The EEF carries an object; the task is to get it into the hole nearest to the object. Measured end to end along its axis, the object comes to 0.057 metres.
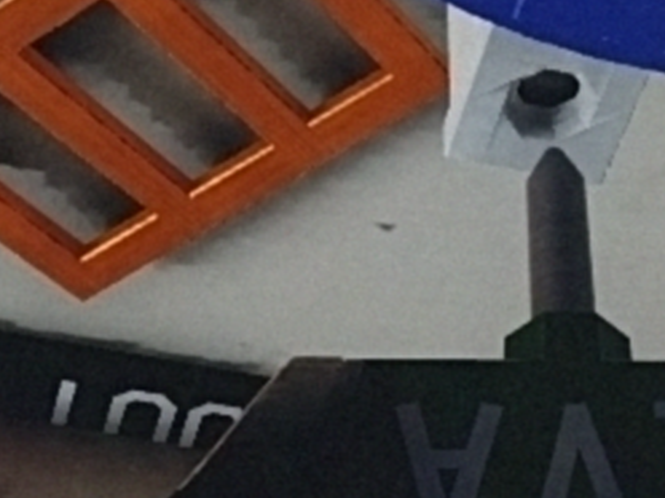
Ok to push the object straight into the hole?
Yes. It's lined up and straight, so guide it straight in.
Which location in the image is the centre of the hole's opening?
x=551, y=104
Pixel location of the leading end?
x=553, y=153
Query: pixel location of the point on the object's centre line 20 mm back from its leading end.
x=562, y=294
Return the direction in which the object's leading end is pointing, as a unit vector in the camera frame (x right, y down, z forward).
[-0.08, -0.64, 0.76]
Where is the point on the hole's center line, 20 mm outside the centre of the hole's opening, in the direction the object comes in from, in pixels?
x=565, y=235
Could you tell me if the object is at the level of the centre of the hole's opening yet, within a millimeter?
No
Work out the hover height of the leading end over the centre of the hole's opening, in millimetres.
7.4
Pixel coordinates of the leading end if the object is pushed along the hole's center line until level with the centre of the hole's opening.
x=549, y=107
